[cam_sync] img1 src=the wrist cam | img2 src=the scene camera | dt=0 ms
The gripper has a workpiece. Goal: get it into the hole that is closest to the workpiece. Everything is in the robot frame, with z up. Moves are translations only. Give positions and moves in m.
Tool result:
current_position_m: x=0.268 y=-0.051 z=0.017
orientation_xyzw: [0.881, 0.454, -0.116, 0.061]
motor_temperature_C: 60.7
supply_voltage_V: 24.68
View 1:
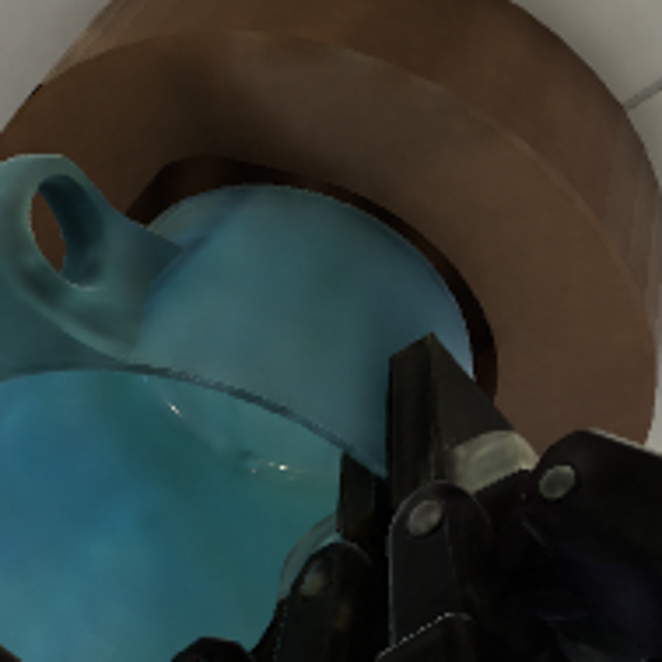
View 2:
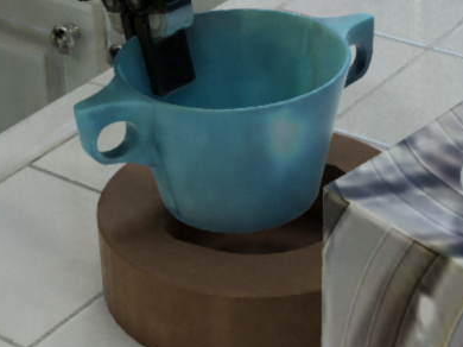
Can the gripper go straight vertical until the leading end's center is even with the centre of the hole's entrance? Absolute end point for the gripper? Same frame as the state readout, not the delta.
x=0.268 y=-0.051 z=0.014

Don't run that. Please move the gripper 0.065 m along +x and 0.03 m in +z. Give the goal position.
x=0.333 y=-0.051 z=0.047
